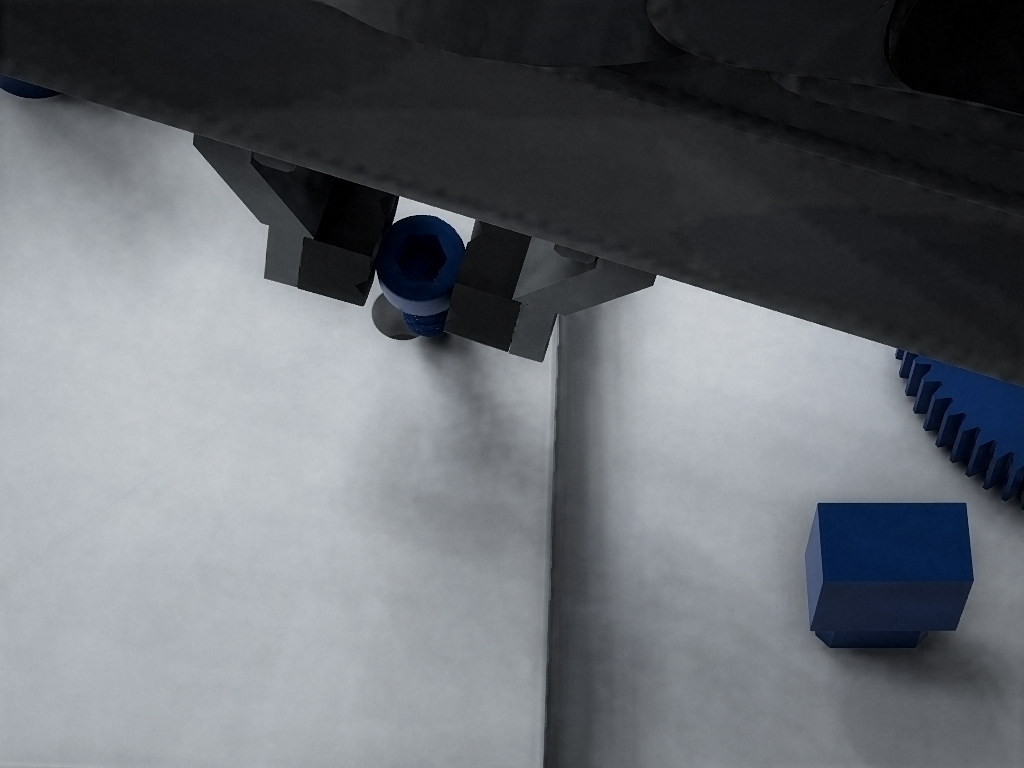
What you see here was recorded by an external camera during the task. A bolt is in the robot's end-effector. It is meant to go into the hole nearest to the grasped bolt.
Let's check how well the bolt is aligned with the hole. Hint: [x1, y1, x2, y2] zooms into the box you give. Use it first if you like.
[280, 110, 530, 360]
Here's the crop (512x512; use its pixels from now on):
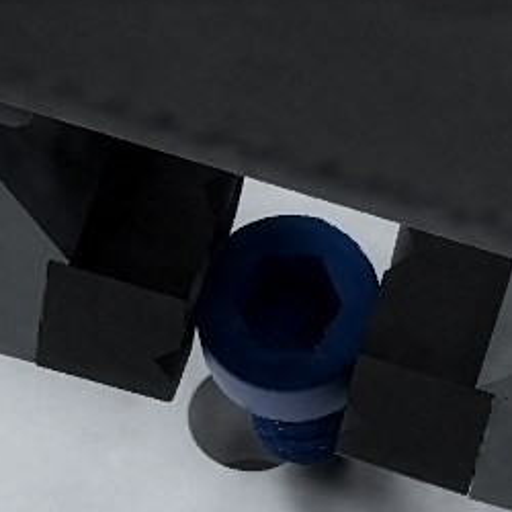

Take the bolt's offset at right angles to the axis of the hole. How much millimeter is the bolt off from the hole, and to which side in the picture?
4 mm to the right

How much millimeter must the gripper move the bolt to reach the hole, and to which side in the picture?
4 mm to the left

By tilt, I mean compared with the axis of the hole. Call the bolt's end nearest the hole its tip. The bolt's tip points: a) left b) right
b

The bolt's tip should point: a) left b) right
a

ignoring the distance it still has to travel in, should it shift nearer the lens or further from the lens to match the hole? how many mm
further from the lens, 1 mm

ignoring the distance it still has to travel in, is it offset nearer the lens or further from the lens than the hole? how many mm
nearer the lens, 1 mm

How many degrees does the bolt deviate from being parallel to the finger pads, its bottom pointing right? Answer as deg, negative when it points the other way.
5

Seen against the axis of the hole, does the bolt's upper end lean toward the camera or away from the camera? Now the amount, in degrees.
16° toward
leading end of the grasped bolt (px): (308, 411)
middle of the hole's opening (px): (251, 415)
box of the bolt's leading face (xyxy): [251, 356, 365, 466]
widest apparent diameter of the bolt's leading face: 114 px
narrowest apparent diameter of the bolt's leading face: 108 px
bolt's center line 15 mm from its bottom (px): (297, 355)
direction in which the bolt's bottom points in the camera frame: [0.03, 0.24, 0.97]
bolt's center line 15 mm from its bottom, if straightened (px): (310, 301)
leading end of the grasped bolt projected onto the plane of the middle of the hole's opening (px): (307, 432)
